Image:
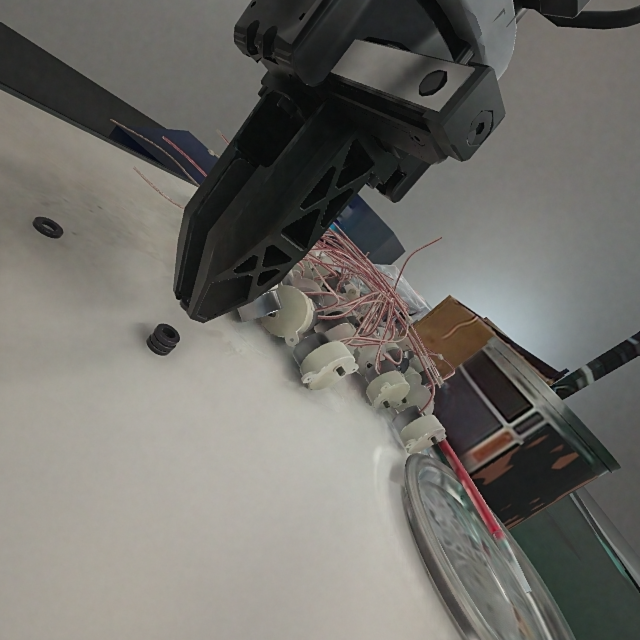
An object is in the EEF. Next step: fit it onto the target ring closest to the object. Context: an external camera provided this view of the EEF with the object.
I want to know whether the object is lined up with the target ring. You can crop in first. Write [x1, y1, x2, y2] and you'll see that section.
[110, 280, 210, 380]
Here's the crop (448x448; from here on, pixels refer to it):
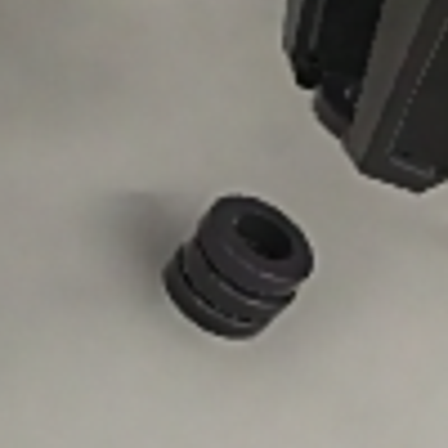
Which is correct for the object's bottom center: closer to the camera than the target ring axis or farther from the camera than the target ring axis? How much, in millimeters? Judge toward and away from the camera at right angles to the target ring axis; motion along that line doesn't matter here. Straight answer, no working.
closer, 0.4 mm
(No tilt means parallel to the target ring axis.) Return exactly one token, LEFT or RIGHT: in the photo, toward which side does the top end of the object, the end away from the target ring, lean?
LEFT
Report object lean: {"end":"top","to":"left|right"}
{"end":"top","to":"left"}
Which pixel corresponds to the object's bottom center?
[368, 124]
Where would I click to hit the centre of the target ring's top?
[265, 236]
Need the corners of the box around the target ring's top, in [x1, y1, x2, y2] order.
[211, 192, 315, 279]
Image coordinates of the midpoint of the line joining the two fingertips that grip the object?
[338, 123]
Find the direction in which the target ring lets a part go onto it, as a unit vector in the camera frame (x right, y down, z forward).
[-0.71, 0.65, 0.26]
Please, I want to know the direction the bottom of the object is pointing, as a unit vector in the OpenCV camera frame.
[-0.53, 0.77, 0.35]
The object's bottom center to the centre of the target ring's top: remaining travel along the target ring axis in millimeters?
14.0 mm
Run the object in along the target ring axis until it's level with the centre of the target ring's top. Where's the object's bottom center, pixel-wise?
[263, 237]
